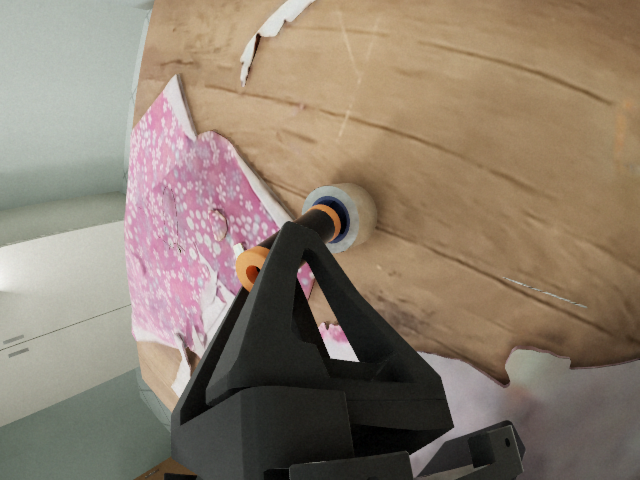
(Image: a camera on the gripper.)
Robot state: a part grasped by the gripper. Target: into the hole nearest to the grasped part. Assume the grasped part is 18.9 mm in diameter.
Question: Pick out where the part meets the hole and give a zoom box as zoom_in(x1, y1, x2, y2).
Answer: zoom_in(210, 130, 410, 330)
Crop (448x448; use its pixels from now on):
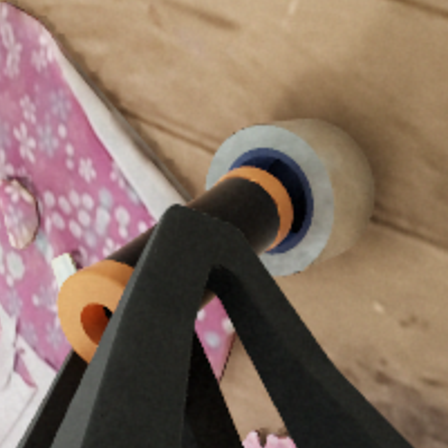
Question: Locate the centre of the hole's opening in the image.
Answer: [266, 201]
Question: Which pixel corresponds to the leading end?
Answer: [253, 207]
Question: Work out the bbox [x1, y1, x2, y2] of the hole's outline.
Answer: [228, 155, 306, 246]
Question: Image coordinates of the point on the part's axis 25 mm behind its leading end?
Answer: [198, 250]
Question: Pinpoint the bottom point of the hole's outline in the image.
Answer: [278, 246]
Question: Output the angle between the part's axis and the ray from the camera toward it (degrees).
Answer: 33
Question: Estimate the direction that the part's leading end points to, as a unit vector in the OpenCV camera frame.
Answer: [0.43, -0.37, 0.82]
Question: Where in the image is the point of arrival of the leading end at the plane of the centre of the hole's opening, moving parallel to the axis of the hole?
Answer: [261, 205]
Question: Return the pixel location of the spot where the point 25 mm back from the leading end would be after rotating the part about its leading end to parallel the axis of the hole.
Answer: [182, 227]
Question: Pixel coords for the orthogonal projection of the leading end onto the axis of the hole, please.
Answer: [258, 203]
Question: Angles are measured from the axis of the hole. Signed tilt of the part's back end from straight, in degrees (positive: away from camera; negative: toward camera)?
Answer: -4°
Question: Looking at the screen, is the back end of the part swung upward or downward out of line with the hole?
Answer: downward
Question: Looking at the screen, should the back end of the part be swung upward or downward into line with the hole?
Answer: upward
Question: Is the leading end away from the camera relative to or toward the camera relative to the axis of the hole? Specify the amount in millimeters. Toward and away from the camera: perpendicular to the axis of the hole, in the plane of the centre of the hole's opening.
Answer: 1.5 mm away
